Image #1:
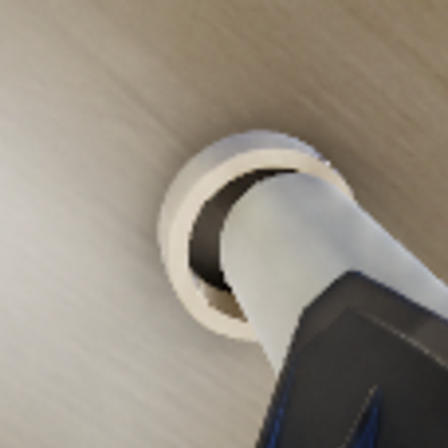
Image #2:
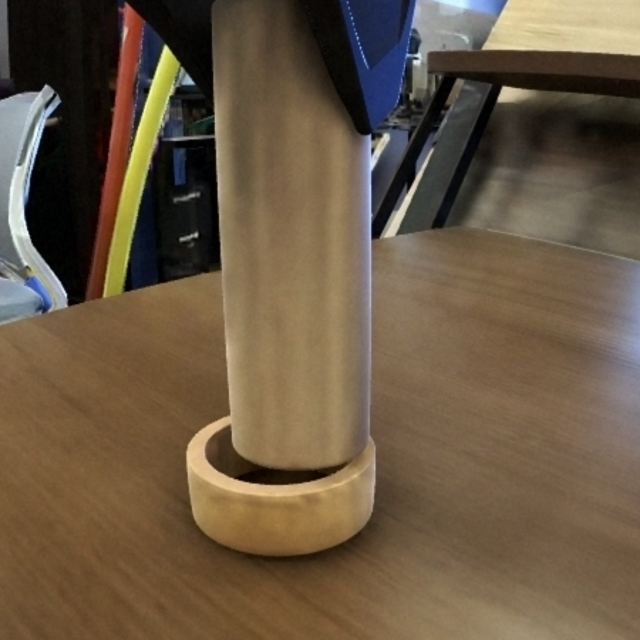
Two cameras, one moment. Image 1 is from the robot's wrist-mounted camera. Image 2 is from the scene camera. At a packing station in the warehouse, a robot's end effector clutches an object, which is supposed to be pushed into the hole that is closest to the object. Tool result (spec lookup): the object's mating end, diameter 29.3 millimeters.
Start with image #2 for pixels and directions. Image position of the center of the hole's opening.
(280, 445)

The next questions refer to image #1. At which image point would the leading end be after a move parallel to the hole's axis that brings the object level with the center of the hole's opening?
(288, 240)

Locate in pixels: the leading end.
(289, 242)

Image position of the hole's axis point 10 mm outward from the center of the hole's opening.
(279, 262)

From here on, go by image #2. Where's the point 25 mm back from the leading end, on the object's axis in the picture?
(297, 327)

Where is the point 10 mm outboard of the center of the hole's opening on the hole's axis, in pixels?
(279, 403)

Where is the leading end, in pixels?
(300, 440)

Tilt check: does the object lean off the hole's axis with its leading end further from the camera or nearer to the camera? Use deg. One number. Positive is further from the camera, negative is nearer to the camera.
-2.6

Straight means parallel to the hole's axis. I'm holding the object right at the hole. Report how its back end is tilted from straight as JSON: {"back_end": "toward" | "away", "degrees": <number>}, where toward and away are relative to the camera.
{"back_end": "away", "degrees": 2.6}

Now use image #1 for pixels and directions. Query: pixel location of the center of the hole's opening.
(267, 245)

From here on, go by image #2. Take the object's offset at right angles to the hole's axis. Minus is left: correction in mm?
-4 mm

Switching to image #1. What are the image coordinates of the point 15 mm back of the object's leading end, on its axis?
(308, 266)

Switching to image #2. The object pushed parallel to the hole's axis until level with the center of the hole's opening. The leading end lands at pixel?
(300, 445)
